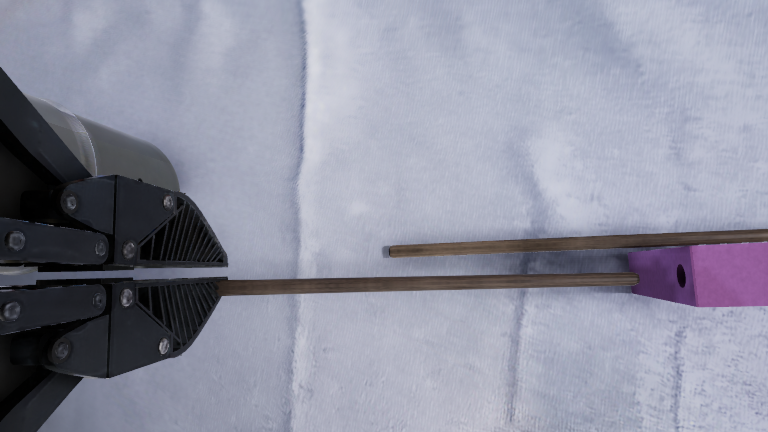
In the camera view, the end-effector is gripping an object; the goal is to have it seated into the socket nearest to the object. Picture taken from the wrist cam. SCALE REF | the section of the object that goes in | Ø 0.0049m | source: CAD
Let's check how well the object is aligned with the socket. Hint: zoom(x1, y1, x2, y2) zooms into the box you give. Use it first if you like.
zoom(540, 170, 720, 350)
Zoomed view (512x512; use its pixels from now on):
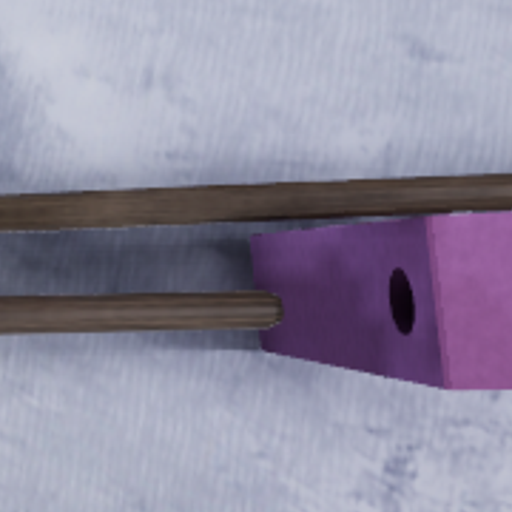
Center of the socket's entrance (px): (401, 301)
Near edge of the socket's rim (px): (413, 301)
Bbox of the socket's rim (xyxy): [388, 267, 414, 335]
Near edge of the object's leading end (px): (285, 308)
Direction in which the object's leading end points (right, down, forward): [0.99, -0.05, -0.16]
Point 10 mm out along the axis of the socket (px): (303, 304)
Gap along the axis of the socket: 11.1 mm
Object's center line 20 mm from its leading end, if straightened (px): (99, 314)
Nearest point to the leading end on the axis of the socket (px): (293, 305)
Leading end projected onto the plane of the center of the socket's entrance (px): (381, 305)

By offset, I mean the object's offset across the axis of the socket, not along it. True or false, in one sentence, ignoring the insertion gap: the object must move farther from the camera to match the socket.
False, it must not move farther from the camera.

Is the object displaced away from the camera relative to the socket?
Yes

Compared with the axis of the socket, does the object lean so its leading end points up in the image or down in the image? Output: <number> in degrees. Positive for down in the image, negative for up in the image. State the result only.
1

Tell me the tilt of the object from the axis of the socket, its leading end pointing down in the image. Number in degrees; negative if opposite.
1

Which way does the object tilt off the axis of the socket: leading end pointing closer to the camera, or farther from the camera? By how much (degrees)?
4° farther

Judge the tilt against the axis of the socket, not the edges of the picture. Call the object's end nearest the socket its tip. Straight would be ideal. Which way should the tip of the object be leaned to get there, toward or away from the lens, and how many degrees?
Toward the lens, 4°
